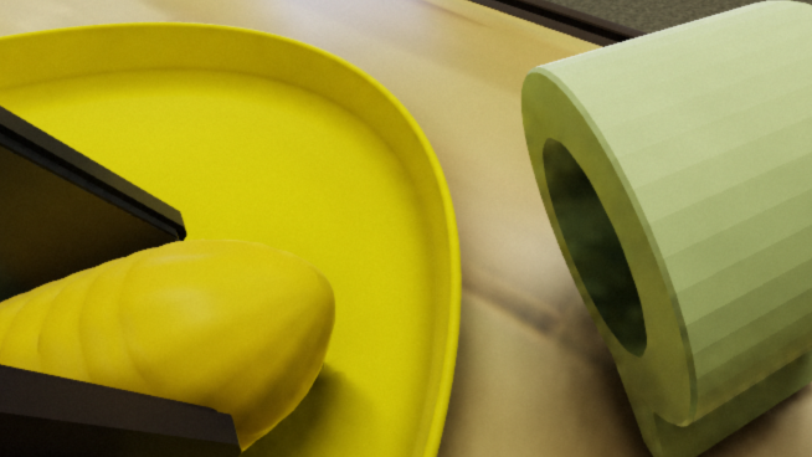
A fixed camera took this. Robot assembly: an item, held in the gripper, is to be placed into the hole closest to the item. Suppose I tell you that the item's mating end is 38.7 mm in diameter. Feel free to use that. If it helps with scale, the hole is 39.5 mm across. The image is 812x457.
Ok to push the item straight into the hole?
Not yet. Swing the item's rear end 7° up in the image and 7° towards the camera, pivoting on its leading end. Move the item 11.8 mm down in the image and 17.7 mm towards the camera. Then guide it straight in.

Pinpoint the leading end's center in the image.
(323, 282)

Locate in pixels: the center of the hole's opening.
(587, 246)

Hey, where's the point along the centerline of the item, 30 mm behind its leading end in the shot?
(148, 375)

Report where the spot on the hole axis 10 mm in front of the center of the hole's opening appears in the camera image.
(533, 270)

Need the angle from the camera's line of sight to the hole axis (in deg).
78°

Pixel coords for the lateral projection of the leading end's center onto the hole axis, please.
(310, 368)

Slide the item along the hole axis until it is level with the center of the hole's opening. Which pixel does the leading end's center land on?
(548, 195)

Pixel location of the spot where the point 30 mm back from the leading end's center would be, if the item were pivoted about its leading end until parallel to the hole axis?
(121, 361)
